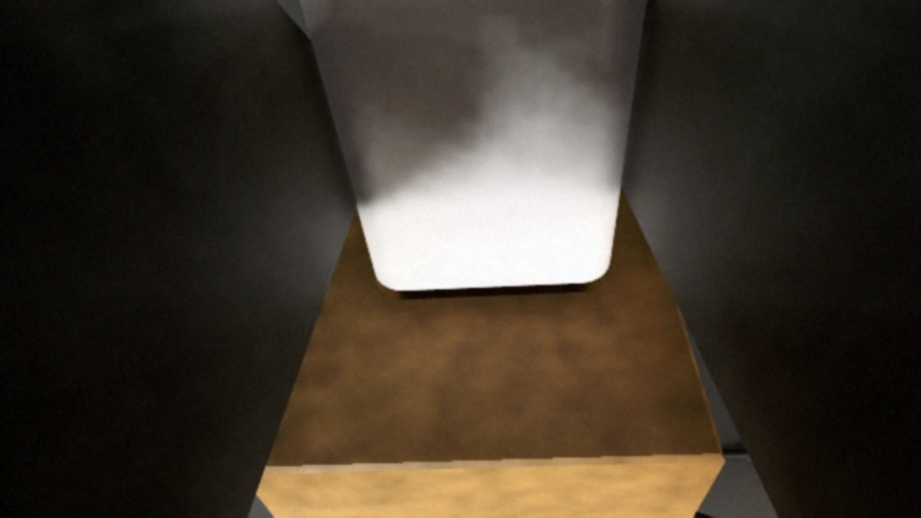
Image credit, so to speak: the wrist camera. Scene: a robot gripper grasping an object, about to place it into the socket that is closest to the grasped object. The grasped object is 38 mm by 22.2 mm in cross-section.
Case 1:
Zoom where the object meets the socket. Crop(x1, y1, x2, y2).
crop(290, 20, 750, 480)
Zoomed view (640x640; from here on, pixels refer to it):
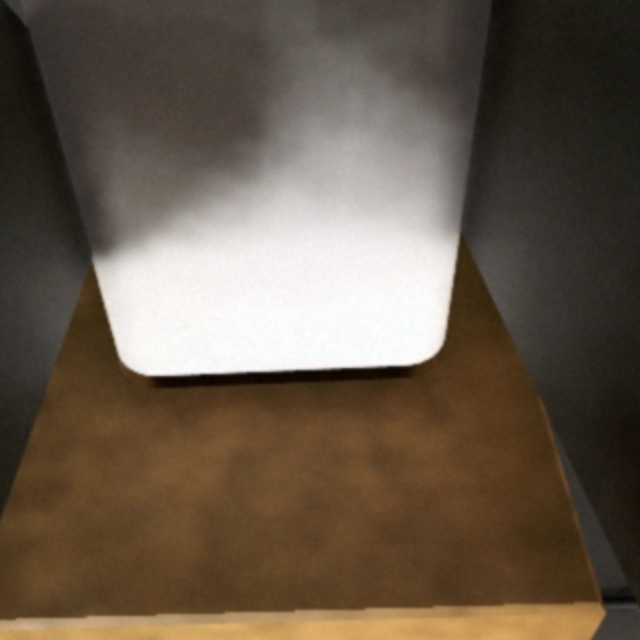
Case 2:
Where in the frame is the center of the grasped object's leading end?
[278, 301]
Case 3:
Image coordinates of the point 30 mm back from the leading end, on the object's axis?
[263, 81]
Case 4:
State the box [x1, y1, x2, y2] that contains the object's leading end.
[112, 232, 451, 378]
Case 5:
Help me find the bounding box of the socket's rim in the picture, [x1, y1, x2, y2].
[114, 240, 451, 390]
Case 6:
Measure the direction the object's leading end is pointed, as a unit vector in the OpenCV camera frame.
[0.08, 0.67, 0.74]
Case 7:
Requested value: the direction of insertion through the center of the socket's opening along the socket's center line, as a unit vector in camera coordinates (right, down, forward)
[0.06, 0.67, 0.74]
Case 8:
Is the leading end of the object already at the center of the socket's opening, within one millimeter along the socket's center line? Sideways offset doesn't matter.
no
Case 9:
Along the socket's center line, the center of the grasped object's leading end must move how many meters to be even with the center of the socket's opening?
0.0044 m
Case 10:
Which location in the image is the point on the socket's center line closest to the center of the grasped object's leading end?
[277, 285]
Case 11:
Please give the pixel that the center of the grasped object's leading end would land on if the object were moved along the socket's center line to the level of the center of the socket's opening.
[279, 326]
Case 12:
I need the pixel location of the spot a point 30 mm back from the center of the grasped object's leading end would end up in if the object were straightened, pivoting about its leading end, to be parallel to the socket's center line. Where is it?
[268, 81]
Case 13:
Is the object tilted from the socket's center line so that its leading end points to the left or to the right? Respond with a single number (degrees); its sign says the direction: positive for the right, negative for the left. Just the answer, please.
1
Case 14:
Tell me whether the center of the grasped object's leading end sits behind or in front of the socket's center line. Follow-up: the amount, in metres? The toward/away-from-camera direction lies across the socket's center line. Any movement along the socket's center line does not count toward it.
in front, 0.0027 m
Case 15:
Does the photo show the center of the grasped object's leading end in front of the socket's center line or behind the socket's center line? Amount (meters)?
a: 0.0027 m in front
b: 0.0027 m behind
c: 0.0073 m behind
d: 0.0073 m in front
a
